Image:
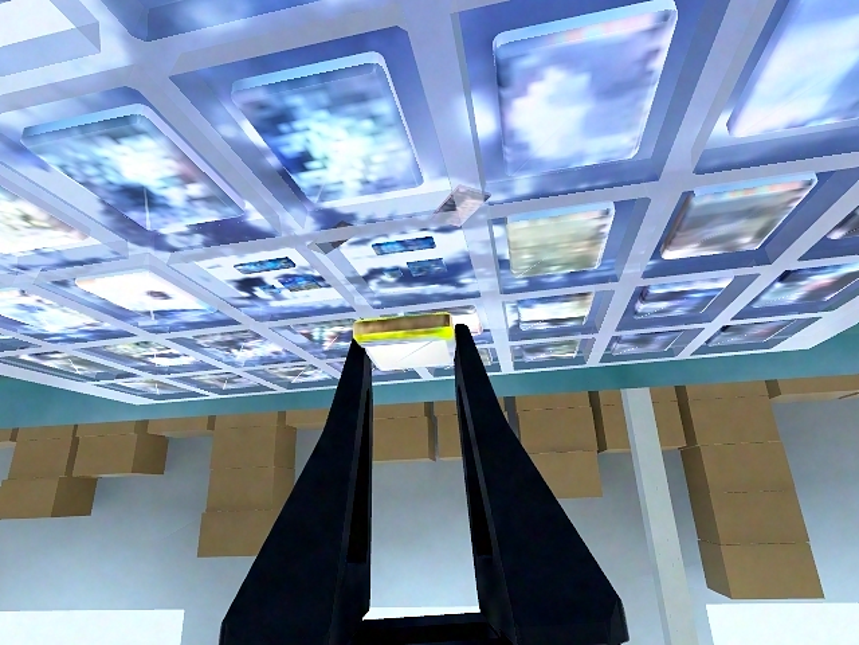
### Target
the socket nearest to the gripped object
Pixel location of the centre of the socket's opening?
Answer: (409,274)

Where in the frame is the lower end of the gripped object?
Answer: (410,335)

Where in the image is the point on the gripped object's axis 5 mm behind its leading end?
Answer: (411,352)

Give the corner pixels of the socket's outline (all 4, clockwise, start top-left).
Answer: (315,243), (461,223), (481,297), (373,309)

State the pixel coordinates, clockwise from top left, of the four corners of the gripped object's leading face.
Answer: (351,319), (451,310), (458,349), (378,355)

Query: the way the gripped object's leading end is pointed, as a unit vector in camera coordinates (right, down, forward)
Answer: [-0.05, -0.93, 0.37]

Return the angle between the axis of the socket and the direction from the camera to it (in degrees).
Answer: 64

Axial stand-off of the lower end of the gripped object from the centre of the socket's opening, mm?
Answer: 15.8 mm

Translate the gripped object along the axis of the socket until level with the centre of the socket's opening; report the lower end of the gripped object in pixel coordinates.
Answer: (409,286)

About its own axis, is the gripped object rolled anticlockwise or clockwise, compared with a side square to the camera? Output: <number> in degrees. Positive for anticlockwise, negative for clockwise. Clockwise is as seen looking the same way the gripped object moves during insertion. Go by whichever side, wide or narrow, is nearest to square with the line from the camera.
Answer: 8

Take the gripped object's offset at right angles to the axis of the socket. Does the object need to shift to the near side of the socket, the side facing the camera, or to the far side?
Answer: near

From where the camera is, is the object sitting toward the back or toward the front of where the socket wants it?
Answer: back

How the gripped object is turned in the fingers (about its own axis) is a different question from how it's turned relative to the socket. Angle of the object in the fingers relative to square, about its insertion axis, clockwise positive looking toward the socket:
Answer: -7°

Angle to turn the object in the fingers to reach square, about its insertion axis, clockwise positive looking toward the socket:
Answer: +7°

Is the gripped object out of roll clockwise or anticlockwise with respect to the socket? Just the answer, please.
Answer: Clockwise

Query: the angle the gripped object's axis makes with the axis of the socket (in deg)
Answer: 2
